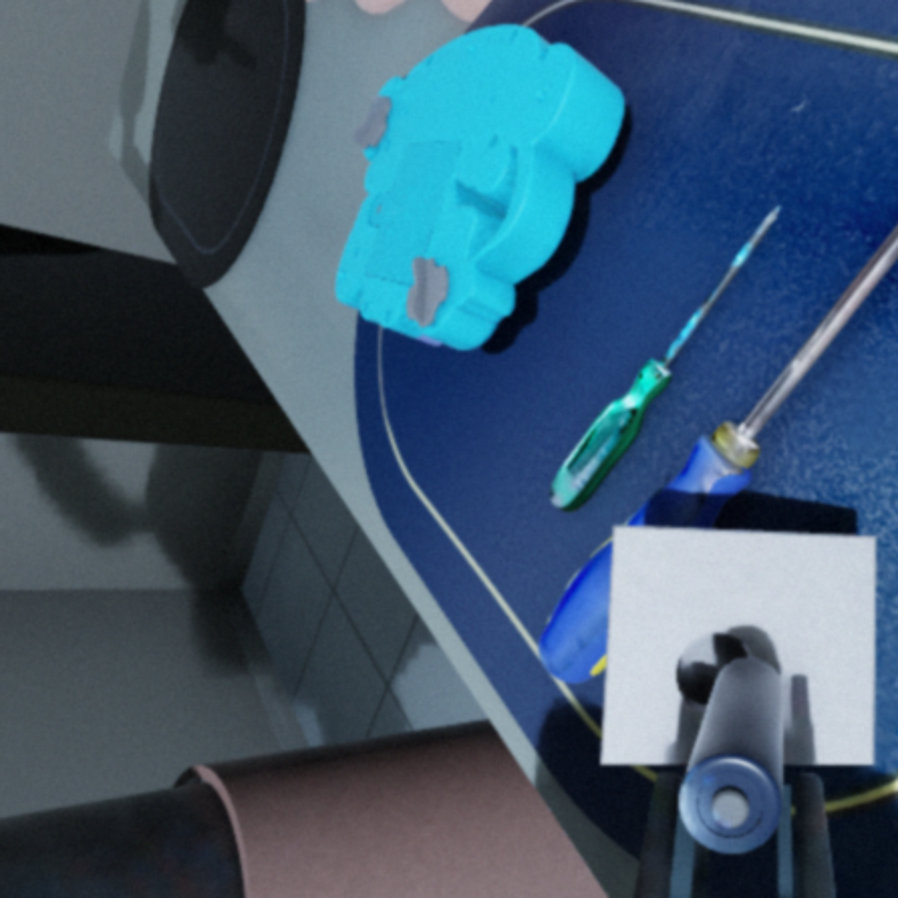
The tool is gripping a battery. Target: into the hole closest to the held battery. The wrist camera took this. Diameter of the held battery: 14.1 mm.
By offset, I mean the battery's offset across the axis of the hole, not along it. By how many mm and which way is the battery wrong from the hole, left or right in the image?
6 mm right

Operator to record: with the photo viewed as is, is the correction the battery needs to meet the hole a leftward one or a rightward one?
Leftward

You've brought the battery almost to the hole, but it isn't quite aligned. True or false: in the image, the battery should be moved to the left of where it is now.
True

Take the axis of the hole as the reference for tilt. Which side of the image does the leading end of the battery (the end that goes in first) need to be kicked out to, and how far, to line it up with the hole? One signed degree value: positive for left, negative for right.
11°

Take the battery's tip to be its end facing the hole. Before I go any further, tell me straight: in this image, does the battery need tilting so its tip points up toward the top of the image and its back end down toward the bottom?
No

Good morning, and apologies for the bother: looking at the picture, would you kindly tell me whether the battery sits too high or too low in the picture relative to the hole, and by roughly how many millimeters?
Too low, by 3 mm

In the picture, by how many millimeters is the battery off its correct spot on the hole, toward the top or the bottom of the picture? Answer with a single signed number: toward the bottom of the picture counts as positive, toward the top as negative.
+3 mm

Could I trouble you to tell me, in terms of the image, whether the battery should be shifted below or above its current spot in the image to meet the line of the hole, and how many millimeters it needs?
Above, 3 mm
